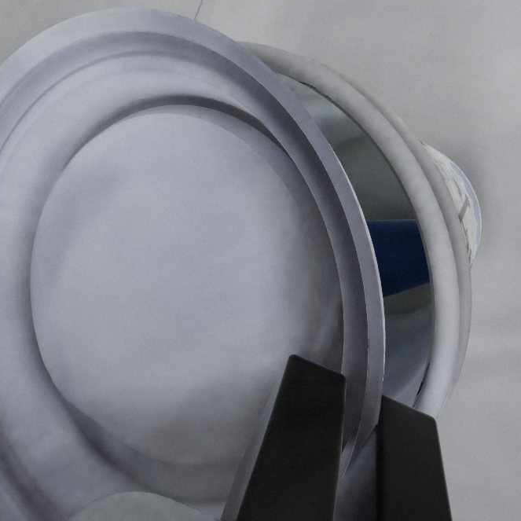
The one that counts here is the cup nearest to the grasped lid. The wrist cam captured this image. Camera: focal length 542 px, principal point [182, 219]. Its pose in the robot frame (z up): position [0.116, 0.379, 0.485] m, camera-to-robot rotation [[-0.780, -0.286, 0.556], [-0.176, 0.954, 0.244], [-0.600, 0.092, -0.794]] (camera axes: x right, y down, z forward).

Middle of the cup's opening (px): [200, 283]
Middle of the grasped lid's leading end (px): [161, 295]
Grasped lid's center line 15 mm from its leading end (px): [104, 305]
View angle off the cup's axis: 37°
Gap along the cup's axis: 7.2 mm
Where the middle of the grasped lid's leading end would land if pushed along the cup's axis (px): [184, 287]

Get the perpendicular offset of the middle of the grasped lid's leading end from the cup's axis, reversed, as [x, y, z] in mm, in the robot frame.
[-3.4, -2.2, 0.0]

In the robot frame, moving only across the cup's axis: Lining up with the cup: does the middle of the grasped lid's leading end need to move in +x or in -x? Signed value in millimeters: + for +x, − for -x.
-3.4

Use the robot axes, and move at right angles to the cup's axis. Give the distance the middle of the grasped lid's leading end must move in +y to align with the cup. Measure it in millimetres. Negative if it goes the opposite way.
-2.2

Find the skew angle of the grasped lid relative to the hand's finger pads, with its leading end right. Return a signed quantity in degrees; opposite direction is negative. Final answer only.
21

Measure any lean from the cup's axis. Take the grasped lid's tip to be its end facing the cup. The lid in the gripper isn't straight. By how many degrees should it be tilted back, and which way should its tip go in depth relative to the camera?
3°, tip toward the camera

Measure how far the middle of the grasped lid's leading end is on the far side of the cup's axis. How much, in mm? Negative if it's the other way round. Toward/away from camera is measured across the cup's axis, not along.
4.1

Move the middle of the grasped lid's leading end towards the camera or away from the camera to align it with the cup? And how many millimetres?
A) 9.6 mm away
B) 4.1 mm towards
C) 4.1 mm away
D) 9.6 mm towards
B

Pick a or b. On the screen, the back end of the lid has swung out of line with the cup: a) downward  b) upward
b

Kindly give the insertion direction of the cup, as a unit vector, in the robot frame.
[0.00, 0.00, -1.00]
